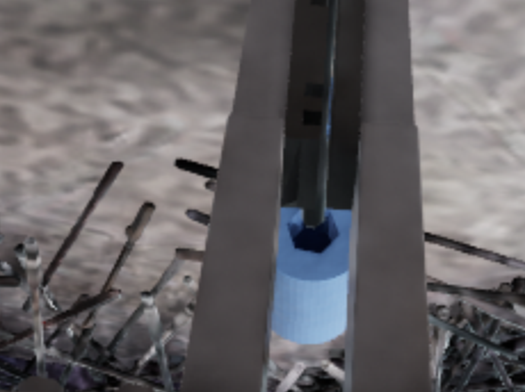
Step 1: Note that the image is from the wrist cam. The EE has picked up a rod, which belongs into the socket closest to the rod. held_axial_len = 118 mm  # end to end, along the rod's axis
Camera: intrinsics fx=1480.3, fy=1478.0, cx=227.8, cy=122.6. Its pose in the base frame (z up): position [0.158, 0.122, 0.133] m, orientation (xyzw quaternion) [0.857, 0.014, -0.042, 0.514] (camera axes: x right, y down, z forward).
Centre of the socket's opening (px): (312, 229)
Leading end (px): (312, 224)
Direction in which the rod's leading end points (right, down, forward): [0.00, 0.65, 0.76]
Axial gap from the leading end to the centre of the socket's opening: 10.3 mm
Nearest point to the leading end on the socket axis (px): (314, 205)
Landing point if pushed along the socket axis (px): (310, 247)
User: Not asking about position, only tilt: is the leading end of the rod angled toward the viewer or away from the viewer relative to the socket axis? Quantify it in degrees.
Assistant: Hard to tell from this view: somewhere between 31.0° toward and 24.0° away. I'd look again from closer, or from another side.
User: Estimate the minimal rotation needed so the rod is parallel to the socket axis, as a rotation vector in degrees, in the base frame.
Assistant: [12, 0, 0]
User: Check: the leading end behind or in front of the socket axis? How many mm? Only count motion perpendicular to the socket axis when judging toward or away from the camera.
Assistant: 3.6 mm in front
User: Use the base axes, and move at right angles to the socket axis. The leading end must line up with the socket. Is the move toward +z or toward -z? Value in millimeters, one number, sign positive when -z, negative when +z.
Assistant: 3.5
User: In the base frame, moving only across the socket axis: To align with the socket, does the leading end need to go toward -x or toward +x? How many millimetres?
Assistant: 0.3 mm +x
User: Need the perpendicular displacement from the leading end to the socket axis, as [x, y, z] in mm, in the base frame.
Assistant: [0.3, 0.0, -3.5]
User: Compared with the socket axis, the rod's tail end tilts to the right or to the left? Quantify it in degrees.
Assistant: Hard to tell from this view: somewhere between 14.0° left and 41.0° right. A closer look or another angle would help.
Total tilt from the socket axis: 12.2°
